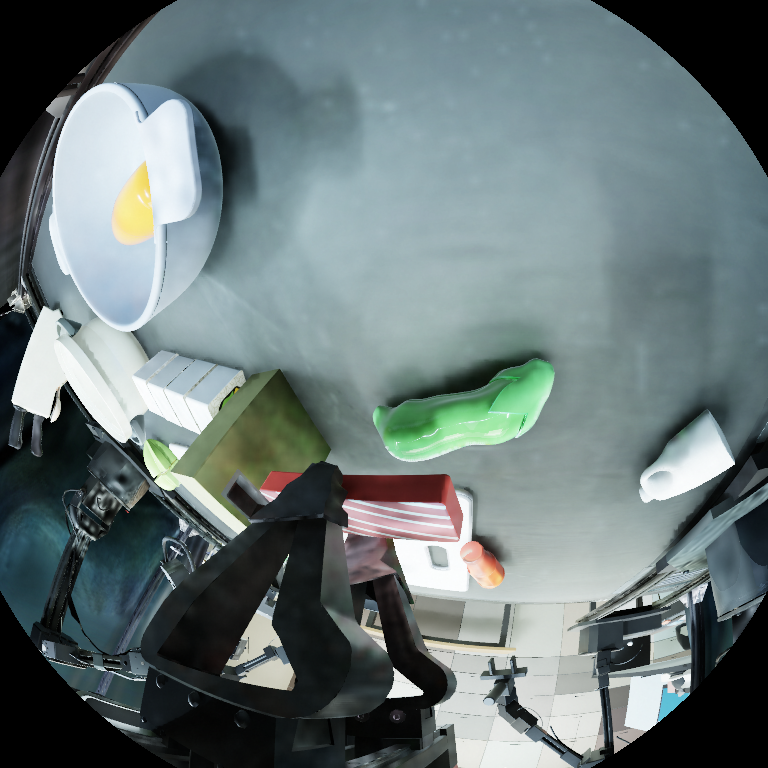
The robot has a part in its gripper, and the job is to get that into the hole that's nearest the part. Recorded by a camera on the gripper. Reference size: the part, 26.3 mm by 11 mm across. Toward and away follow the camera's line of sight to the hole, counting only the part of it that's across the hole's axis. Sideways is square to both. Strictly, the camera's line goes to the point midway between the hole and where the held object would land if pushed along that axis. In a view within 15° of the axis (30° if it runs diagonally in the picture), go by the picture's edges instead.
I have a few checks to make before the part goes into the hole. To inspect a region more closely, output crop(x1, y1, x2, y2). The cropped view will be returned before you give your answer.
crop(70, 300, 430, 660)
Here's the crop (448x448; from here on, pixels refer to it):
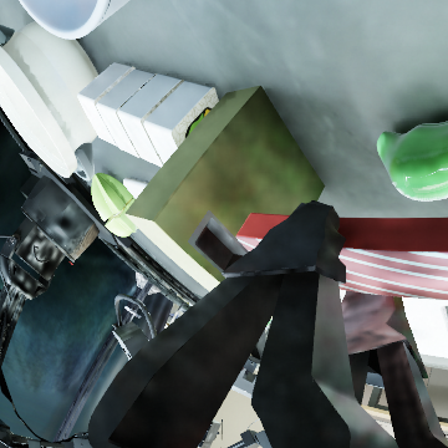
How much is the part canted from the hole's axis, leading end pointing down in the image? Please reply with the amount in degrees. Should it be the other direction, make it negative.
+1
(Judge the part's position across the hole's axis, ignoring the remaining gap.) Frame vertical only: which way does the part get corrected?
Toward the bottom
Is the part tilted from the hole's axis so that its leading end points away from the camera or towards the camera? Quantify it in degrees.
away, 1 degree
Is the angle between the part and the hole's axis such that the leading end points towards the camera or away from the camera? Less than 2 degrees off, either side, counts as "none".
none
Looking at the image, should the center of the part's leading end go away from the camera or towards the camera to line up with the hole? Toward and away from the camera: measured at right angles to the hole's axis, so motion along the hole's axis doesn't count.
away
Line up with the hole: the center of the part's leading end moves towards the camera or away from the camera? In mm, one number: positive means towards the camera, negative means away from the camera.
-5.6
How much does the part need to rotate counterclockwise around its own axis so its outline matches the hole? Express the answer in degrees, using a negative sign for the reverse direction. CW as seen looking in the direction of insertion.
+2
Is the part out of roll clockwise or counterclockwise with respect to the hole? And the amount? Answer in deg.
clockwise, 2 degrees
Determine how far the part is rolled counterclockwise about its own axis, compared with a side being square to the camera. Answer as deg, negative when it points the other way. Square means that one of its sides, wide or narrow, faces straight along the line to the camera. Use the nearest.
-31
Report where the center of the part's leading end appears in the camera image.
[262, 246]
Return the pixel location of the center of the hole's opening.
[224, 251]
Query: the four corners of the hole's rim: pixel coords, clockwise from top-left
[211, 216], [251, 257], [237, 282], [194, 243]
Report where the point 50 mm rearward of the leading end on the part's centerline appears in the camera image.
[387, 259]
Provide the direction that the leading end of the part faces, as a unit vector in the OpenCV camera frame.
[-0.89, 0.13, 0.44]
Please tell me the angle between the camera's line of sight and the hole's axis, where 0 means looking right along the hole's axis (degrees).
40 degrees
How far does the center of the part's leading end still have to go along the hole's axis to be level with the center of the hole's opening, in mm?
27.5 mm
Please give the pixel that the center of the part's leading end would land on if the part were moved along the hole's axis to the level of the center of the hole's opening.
[216, 238]
